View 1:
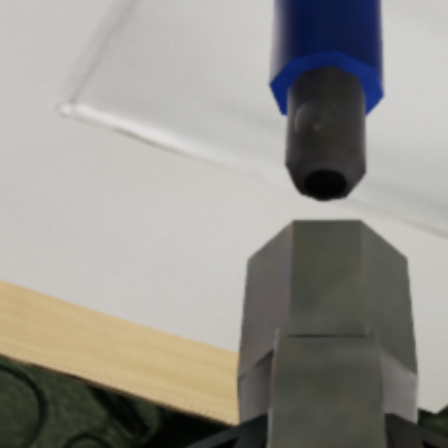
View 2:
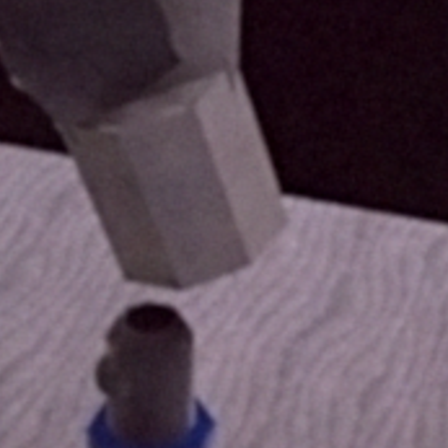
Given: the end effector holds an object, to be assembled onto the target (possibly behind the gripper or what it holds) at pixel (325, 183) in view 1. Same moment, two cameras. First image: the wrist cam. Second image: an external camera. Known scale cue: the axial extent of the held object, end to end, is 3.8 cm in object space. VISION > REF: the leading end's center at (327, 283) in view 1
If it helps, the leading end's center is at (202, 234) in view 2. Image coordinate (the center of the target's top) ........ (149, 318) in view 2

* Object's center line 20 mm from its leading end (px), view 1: (327, 425)
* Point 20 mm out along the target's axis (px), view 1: (323, 352)
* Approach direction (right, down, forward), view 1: [0.02, -0.68, 0.73]
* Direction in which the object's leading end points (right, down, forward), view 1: [0.01, -0.43, 0.90]
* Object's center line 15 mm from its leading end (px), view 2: (151, 103)
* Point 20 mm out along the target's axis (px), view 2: (146, 136)
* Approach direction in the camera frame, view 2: [-0.08, 0.86, 0.51]
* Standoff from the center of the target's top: 8.8 mm
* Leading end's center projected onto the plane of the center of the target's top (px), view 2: (201, 310)
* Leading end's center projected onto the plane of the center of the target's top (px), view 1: (328, 214)
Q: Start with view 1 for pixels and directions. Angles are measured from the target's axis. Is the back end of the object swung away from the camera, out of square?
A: No
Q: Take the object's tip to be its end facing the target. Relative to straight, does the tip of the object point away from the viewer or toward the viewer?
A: away
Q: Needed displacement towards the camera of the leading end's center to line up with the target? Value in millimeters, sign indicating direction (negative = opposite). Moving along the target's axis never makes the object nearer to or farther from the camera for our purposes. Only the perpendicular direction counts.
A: 5.1
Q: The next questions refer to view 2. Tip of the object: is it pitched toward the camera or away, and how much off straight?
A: Away, 2°
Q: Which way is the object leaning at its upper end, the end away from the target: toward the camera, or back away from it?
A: Toward the camera
